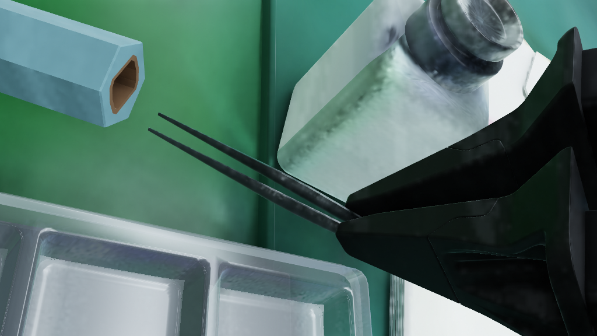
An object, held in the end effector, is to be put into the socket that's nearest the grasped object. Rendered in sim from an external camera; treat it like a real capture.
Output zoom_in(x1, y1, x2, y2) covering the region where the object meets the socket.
zoom_in(50, 0, 260, 210)
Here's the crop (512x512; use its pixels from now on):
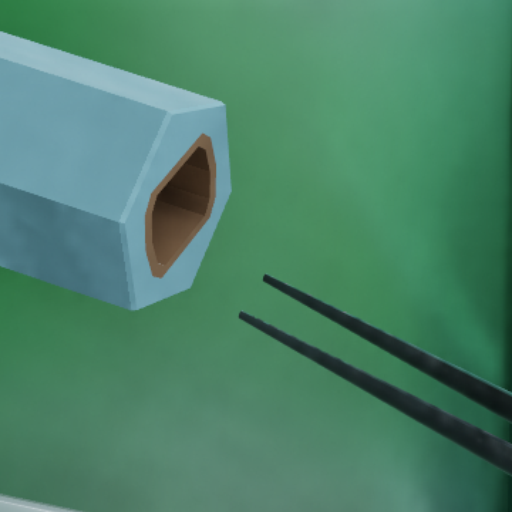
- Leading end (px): (252, 295)

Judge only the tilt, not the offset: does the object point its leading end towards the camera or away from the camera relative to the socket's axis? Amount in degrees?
11° towards

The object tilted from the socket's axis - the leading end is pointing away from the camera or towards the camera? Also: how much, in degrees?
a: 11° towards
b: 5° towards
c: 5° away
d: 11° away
a

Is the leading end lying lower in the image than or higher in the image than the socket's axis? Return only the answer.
Lower

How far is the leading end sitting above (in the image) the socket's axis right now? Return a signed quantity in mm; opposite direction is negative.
-7.5

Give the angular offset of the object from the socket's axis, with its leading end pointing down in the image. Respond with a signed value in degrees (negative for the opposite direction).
-10

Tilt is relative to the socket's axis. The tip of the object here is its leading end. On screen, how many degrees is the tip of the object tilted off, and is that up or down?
10°, up
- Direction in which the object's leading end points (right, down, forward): [-0.88, -0.47, -0.08]
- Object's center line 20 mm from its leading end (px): (399, 374)
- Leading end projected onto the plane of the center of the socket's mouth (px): (171, 268)

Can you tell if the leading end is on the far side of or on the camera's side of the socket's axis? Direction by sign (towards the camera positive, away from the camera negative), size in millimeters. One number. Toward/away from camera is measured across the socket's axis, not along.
-2.8

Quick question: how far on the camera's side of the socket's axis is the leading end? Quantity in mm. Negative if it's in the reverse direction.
-2.8
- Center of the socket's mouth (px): (181, 206)
